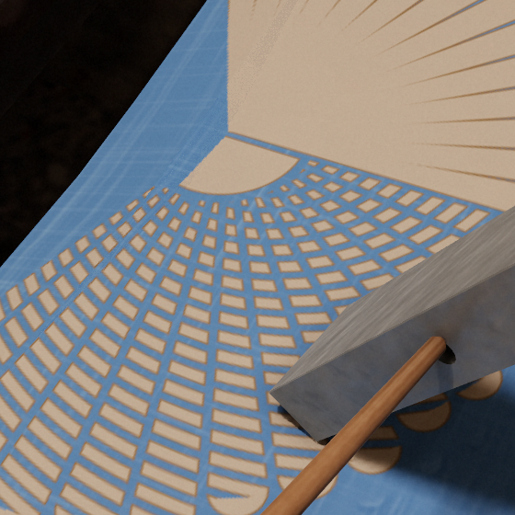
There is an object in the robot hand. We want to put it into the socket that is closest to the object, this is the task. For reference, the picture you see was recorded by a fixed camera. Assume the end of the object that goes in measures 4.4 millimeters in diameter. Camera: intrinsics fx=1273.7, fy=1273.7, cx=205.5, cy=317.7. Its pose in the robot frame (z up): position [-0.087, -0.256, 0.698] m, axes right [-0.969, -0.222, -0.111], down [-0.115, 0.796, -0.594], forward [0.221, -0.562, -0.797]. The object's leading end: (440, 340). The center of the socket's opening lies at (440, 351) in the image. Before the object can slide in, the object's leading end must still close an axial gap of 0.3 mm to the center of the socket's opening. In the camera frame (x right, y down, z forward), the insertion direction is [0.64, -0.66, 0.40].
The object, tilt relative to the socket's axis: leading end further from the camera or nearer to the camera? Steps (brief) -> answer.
Leading end at (440, 340)
30 mm back along its center line: (344, 445)
If it were straight, that would be at (345, 452)
The difference has a component of 5.0 px nearer to the camera
At about 2.24 px/mm, that's 5.0 / 2.24 = 2.2 mm
Its rear end leans asin(2.2 / 30) = 4° that way, so its leading end points further from the camera
Answer: Further
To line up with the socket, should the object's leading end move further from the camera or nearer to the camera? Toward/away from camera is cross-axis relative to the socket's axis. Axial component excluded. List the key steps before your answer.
Leading end at (440, 340), socket at (440, 351)
Gap along the axis ≈ 0.3 mm
Pushed straight in, it lands at (441, 340)
Its miss has a component of 9.1 px nearer to the camera
Scale that way ≈ 2.64 px/mm
Offset = 9.1 / 2.64 = 3.4 mm
Answer: Further
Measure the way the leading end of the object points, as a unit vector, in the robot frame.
[-0.46, -0.89, -0.08]
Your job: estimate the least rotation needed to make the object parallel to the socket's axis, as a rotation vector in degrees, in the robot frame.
[-4, 2, 0]
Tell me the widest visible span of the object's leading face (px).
20 px
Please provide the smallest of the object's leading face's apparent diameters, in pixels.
11 px
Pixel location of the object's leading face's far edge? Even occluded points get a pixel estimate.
(437, 345)
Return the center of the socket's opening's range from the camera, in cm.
24.6 cm
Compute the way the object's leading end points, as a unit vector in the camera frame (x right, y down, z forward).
[0.65, -0.61, 0.46]
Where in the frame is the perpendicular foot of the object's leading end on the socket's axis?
(440, 352)
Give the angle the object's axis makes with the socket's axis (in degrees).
5 degrees
